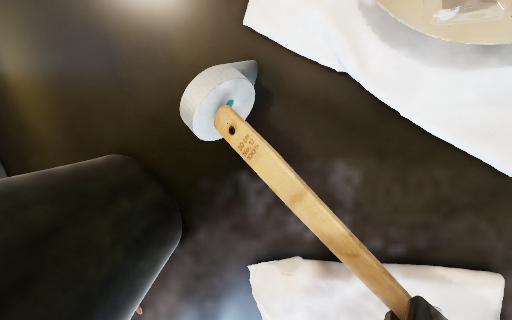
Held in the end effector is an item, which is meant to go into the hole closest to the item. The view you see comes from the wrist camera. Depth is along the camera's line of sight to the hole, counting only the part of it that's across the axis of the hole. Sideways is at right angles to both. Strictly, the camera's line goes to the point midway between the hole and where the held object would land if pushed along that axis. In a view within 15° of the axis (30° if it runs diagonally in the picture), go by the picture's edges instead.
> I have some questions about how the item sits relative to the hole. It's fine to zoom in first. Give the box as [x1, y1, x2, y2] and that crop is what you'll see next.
[180, 90, 290, 200]
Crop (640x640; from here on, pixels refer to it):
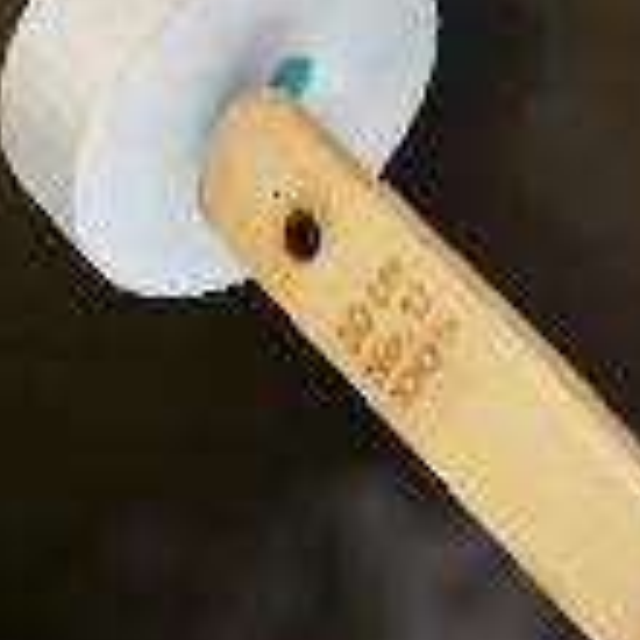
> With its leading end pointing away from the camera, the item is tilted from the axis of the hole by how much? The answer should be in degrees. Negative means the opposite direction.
-2
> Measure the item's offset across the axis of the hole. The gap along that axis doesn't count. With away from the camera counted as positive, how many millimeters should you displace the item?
8.1 mm
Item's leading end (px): (227, 137)
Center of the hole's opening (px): (268, 127)
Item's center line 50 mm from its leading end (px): (467, 387)
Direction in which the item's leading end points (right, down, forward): [-0.64, -0.67, 0.37]
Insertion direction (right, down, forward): [-0.63, -0.66, 0.40]
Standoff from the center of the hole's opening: 2.1 mm
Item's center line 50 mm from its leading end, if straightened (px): (466, 381)
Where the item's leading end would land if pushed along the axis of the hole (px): (218, 127)
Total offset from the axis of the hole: 9.5 mm
